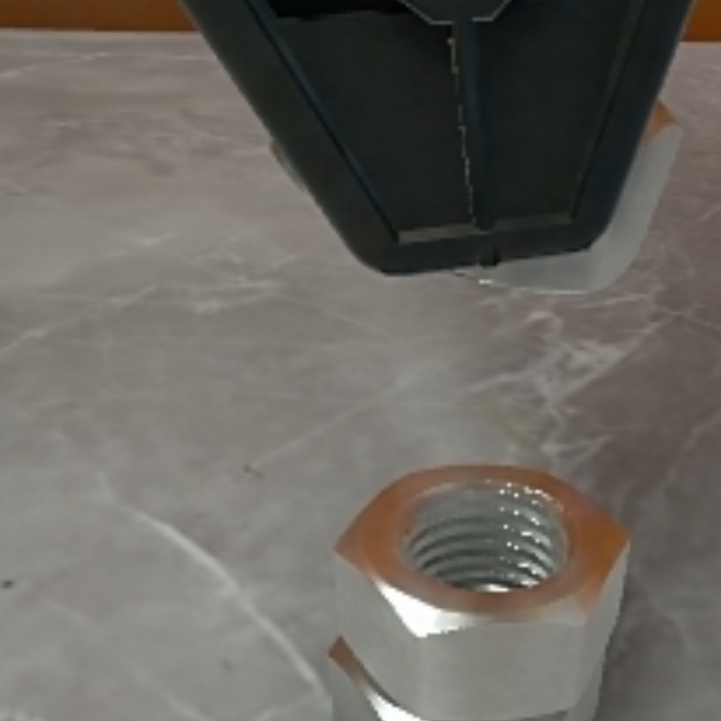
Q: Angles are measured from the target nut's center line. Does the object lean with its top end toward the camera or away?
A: away
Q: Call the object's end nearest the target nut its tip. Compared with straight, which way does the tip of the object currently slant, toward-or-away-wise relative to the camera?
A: Toward the camera
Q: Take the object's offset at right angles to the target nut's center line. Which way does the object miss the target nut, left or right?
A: left
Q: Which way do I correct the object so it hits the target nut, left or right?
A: right
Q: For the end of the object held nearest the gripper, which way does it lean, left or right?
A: right
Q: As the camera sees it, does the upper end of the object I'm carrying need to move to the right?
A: No
